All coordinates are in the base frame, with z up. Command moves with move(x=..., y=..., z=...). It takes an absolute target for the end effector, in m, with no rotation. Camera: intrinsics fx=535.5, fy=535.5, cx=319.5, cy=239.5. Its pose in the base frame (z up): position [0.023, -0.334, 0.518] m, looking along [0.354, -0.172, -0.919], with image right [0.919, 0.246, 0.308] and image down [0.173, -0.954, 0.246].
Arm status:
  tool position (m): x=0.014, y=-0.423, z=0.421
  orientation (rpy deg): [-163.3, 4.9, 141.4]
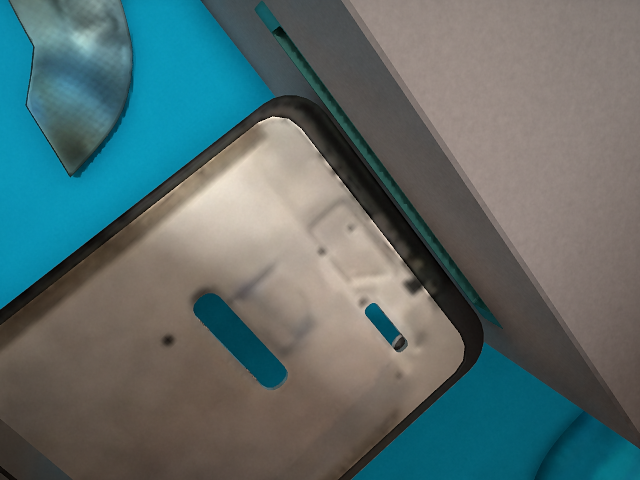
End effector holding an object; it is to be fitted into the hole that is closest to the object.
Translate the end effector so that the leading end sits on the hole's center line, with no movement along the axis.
move(x=0.007, y=-0.418, z=0.424)

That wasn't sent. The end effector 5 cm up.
move(x=0.014, y=-0.423, z=0.471)
